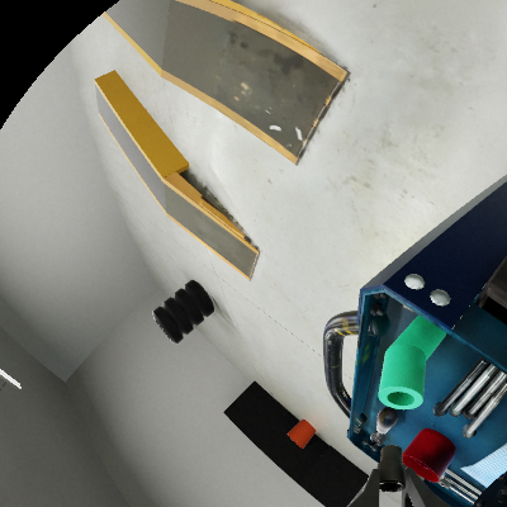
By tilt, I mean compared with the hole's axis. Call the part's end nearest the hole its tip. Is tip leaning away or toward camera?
away
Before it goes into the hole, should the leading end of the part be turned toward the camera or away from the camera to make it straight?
toward
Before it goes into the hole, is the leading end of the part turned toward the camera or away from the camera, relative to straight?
away
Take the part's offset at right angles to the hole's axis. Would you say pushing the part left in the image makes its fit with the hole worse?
Yes
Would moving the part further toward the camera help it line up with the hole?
Yes
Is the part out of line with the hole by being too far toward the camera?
No
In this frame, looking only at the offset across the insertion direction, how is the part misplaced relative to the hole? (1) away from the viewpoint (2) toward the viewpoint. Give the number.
1
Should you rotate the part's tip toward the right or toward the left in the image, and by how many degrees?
Toward the right, 5°
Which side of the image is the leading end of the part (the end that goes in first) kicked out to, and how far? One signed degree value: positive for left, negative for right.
5°
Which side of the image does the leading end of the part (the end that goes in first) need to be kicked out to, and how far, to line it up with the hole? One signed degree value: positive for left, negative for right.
-5°
